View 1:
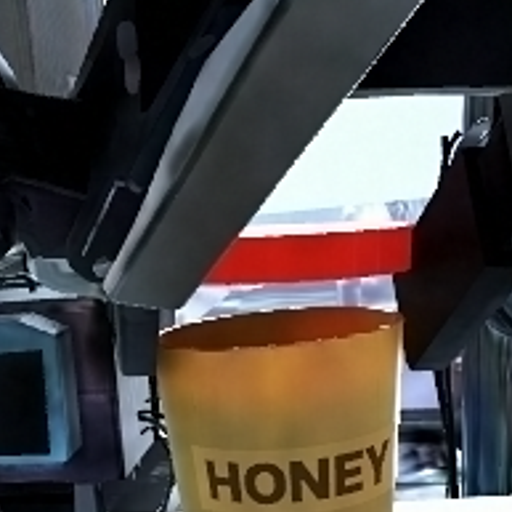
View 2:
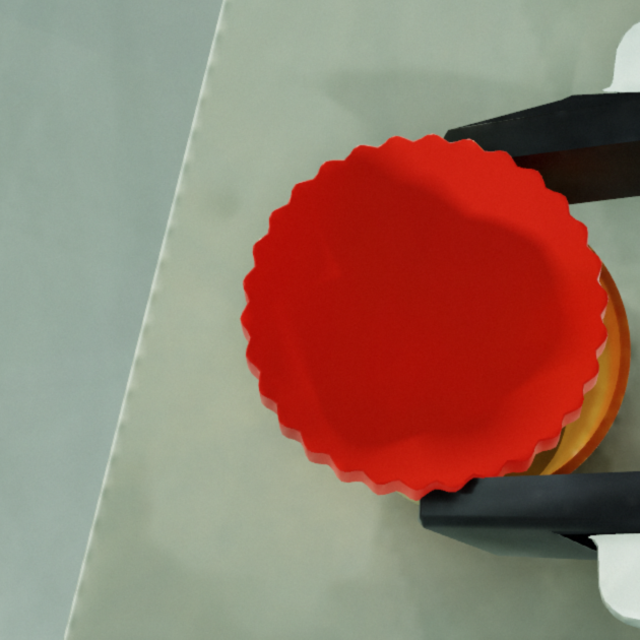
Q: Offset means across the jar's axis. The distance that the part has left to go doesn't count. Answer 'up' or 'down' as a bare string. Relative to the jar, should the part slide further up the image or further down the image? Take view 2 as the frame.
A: down
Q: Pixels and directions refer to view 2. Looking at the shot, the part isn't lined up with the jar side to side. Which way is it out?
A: Left
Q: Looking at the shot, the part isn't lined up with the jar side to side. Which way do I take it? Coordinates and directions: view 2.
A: Right
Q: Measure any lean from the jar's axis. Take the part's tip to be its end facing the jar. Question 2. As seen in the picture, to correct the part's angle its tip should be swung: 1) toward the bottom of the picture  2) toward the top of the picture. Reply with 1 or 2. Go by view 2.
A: 2
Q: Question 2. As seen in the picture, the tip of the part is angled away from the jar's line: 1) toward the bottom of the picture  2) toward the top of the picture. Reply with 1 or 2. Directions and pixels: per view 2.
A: 1
